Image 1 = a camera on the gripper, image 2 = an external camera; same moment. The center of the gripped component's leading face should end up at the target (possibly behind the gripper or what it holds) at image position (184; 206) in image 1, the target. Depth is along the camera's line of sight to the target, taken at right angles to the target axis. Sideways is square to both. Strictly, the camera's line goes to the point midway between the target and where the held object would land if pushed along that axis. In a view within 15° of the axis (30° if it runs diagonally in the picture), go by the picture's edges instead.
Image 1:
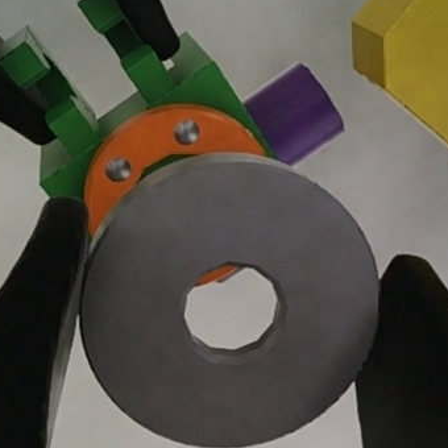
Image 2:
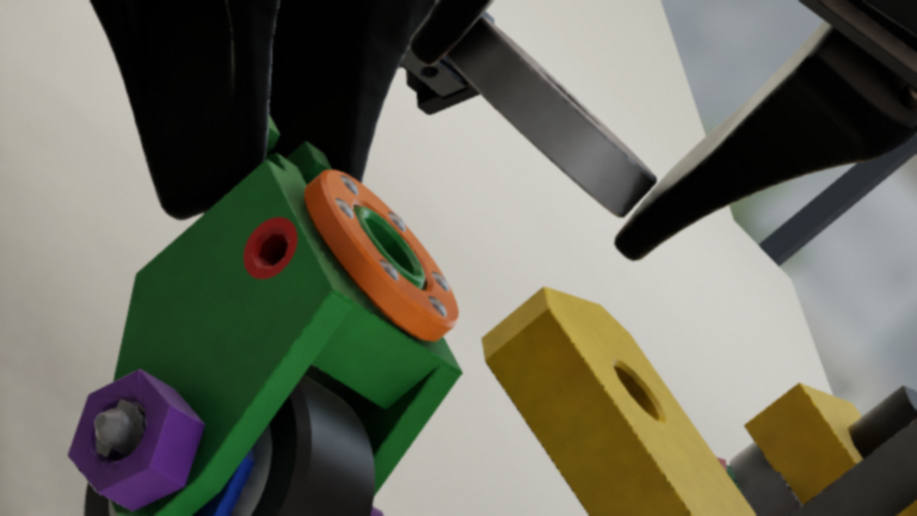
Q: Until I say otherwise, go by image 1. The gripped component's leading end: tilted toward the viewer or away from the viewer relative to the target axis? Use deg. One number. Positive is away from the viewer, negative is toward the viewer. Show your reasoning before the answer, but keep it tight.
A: Leading end at (224, 292)
10 mm back along its center line: (232, 313)
If it were straight, that would be at (237, 322)
The difference has a component of 9.8 px toward the viewer
At about 5.48 px/mm, that's 9.8 / 5.48 = 1.8 mm
Its tail end leans asin(1.8 / 10) = 10° that way, so its leading end points away from the viewer
=> 10
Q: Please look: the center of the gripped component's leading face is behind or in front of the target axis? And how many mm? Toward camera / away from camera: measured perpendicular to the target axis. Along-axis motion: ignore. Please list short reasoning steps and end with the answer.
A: Image 1: leading end at (224, 292), target at (184, 206)
Image 2: leading end at (533, 137), target at (396, 242)
Let g be the gap along the axis, d the offset away from image 1's camera, and s the offset to the right in image 1
s ≈ 0.5 mm
In image 1 it looks 15.7 mm out along the axis: 0.4 g + 0.92 d = 15.7
In image 2 it looks 33.5 mm out along the axis: 0.97 g - 0.19 d + 0.14 s = 33.5
Solving: g = 34.8 mm, d = 1.9 mm
=> 1.9 mm behind
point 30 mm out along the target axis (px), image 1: (212, 270)
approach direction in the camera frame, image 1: [-0.19, -0.42, 0.89]
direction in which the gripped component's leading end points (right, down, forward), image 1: [-0.12, -0.27, 0.96]
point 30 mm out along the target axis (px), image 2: (510, 145)
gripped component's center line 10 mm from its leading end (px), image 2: (568, 99)
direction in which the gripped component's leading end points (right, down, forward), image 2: [-0.68, 0.73, 0.09]
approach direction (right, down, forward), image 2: [-0.74, 0.63, 0.22]
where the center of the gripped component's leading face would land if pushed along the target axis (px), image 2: (400, 250)
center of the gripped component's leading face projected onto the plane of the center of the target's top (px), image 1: (190, 213)
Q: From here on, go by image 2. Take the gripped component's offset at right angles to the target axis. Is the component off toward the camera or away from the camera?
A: toward the camera
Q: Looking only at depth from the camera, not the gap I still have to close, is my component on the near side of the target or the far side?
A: It's on the near side.
